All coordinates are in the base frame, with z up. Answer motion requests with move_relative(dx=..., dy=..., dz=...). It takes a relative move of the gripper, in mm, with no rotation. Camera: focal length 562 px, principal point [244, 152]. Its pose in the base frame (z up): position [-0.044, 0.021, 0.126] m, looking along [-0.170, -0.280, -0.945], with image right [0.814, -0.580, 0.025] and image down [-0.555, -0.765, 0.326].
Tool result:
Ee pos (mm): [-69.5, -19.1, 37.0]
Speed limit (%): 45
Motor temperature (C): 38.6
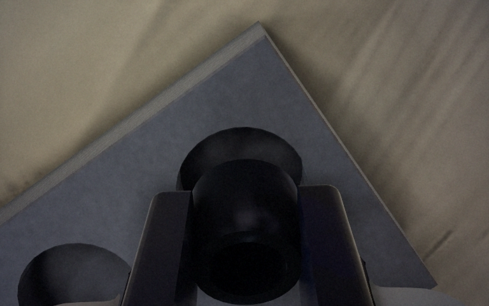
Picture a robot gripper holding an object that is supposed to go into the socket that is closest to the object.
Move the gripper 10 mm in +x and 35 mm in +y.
move_relative(dx=10.0, dy=35.0, dz=0.0)
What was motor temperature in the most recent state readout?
38.6 C
